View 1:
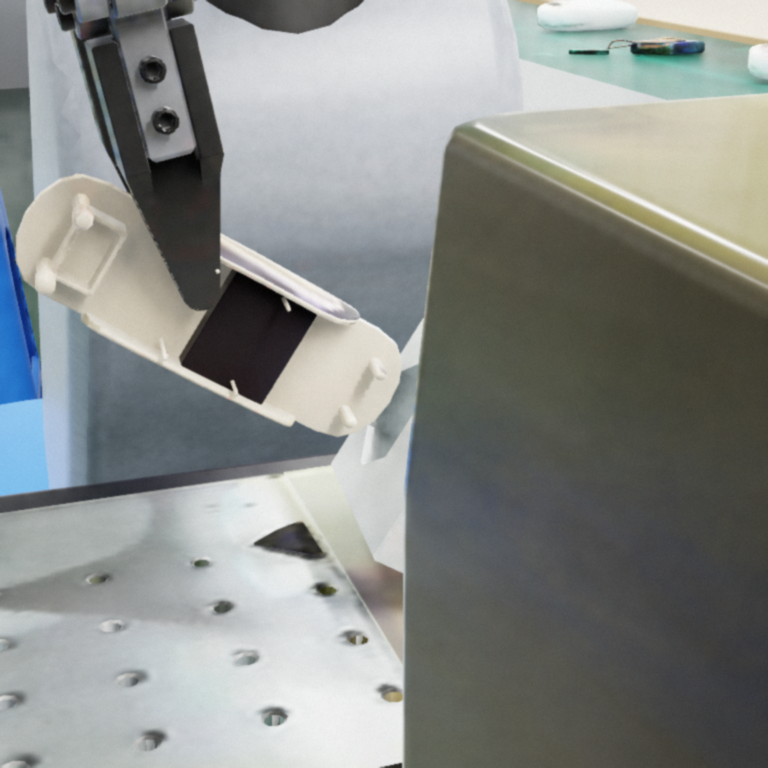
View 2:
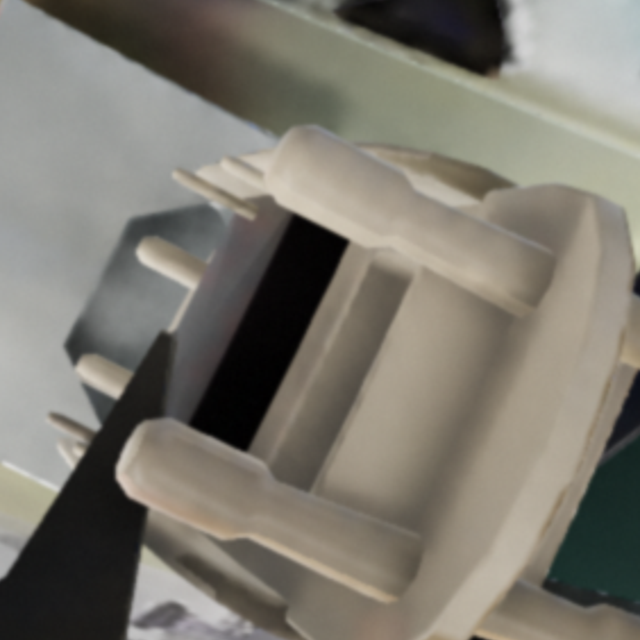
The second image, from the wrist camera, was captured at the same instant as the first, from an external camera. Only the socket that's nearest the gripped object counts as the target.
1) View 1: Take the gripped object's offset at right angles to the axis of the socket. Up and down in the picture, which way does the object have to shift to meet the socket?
Down
